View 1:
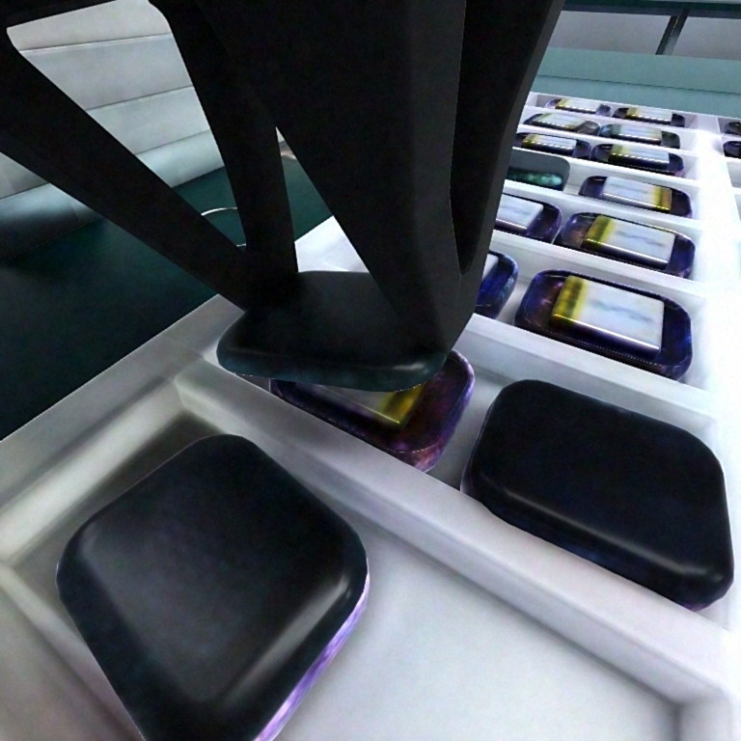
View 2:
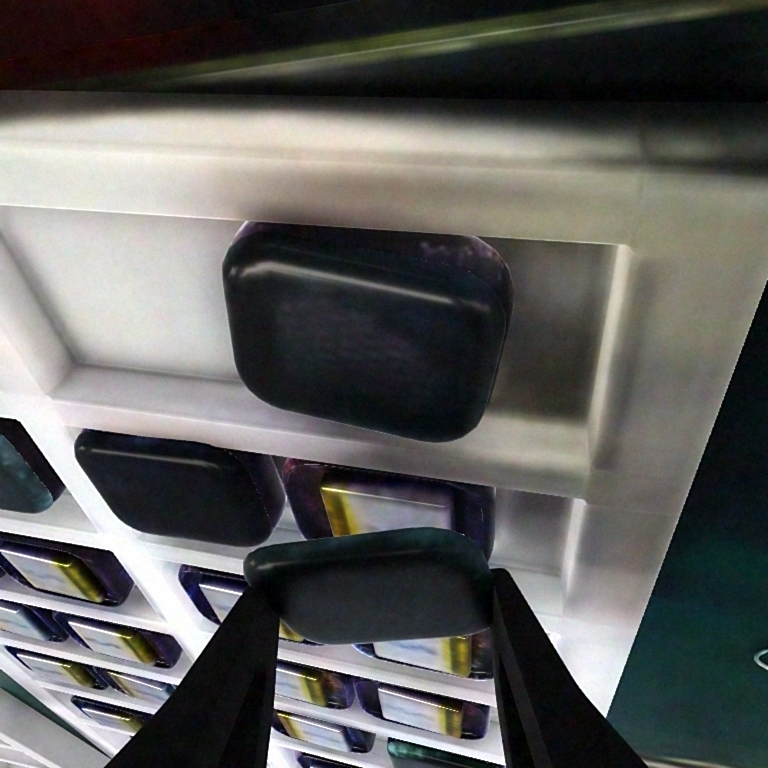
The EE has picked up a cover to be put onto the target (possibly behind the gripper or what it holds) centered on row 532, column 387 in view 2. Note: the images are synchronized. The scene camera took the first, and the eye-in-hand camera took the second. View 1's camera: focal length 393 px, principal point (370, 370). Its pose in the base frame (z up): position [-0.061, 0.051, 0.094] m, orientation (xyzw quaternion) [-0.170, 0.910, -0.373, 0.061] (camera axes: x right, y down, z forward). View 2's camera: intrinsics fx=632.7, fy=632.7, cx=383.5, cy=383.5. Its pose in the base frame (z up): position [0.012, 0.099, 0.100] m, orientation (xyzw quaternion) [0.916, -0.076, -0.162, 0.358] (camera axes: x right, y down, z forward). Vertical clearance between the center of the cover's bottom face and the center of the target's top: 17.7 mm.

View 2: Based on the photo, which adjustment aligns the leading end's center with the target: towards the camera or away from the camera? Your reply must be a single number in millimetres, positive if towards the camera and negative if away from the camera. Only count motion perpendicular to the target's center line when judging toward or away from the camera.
-8.6

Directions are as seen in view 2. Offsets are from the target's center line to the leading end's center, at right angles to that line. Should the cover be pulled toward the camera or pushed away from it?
pushed

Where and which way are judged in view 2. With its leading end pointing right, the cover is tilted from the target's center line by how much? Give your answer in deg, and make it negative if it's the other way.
-10

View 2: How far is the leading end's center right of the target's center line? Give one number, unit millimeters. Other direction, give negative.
0.6

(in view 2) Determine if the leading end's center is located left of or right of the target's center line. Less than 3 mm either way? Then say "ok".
ok

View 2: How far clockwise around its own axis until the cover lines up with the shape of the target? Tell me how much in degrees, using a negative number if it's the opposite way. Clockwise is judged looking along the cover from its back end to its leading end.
12

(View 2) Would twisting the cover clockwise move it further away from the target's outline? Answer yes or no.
No

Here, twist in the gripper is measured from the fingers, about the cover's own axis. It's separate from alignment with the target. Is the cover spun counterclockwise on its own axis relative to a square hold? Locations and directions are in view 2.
Yes
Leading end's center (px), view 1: (342, 323)
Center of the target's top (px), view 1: (371, 364)
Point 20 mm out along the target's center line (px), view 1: (373, 298)
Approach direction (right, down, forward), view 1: [-0.02, 0.70, 0.71]
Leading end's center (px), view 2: (375, 587)
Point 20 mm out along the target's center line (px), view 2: (364, 615)
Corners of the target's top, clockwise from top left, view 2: (316, 487), (449, 505), (454, 574), (335, 554)
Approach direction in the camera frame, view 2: [0.24, -0.68, 0.69]
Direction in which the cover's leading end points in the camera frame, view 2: [0.06, -0.71, 0.70]
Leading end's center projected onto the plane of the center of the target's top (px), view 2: (396, 512)
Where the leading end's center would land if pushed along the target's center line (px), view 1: (345, 381)

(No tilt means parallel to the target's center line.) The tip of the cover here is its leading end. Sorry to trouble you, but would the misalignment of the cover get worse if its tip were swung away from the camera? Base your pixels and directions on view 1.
No

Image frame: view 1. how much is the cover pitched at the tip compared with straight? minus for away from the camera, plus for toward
+7°
